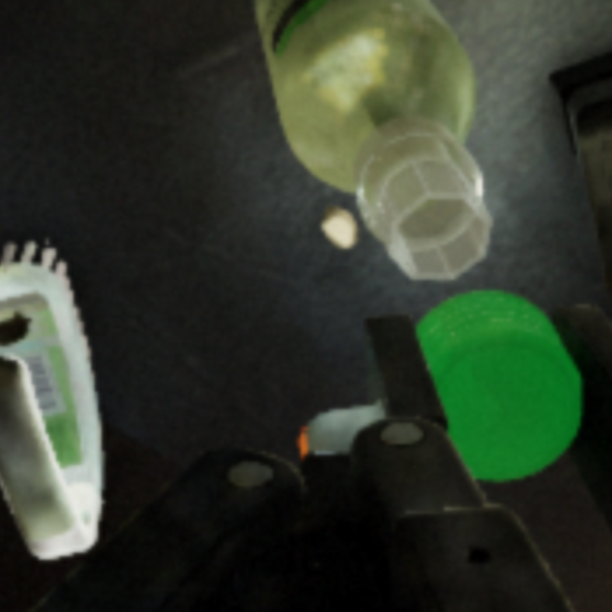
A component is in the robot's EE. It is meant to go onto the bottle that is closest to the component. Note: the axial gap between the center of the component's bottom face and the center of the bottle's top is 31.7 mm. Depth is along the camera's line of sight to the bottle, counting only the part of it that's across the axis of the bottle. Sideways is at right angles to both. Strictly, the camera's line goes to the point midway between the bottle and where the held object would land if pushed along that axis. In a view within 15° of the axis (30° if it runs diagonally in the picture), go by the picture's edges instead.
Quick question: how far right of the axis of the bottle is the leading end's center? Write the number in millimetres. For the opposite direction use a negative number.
-2.3

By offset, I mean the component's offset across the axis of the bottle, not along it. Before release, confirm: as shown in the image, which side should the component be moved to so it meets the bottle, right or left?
Right

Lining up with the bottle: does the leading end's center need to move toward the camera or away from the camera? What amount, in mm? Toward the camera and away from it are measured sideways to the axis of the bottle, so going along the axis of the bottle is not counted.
toward, 4.2 mm

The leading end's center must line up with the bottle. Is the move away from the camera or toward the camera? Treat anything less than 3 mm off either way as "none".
toward

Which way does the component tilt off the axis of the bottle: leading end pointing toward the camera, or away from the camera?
away

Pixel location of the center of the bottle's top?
(440, 237)

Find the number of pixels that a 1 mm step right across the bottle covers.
5.4

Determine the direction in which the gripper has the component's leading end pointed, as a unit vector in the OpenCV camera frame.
[-0.01, -0.31, 0.95]

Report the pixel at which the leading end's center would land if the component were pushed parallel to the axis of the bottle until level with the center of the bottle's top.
(436, 259)
